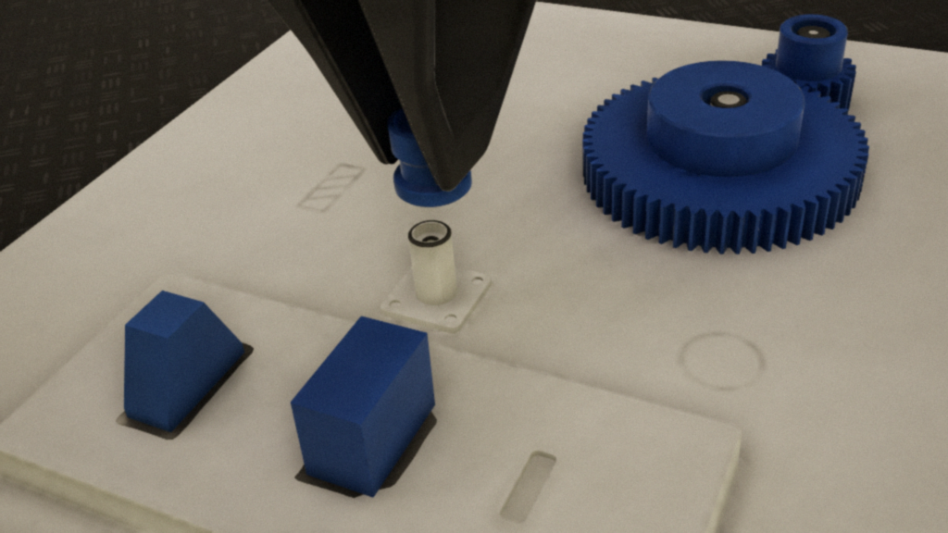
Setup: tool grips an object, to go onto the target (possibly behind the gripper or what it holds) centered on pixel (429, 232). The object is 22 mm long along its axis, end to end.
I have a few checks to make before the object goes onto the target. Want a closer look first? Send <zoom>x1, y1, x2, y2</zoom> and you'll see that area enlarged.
<zoom>380, 140, 510, 270</zoom>
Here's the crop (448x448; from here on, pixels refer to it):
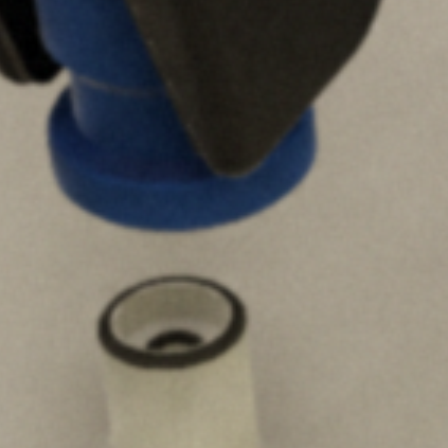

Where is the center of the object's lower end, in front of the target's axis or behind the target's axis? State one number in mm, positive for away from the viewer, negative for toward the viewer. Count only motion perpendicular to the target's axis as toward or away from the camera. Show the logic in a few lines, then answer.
Lower end at [185, 160], target at [171, 316]
Gap along the axis ≈ 8.6 mm
Pushed straight on, it lands at [199, 287]
Its miss has a component of 25.8 px away from the viewer
Scale that way ≈ 10.32 px/mm
Offset = 25.8 / 10.32 = 2.5 mm
Answer: 2.5

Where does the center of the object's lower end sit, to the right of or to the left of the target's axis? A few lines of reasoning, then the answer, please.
Lower end at [185, 160], target at [171, 316]
Gap along the axis ≈ 8.6 mm
Pushed straight on, it lands at [199, 287]
Its miss has a component of 31.4 px to the right
Scale that way ≈ 17.76 px/mm
Offset = 31.4 / 17.76 = 1.8 mm
Answer: Right

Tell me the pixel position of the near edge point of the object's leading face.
[194, 236]

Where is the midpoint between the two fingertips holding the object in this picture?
[183, 50]

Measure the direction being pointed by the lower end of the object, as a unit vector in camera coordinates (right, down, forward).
[0.06, 0.78, 0.62]
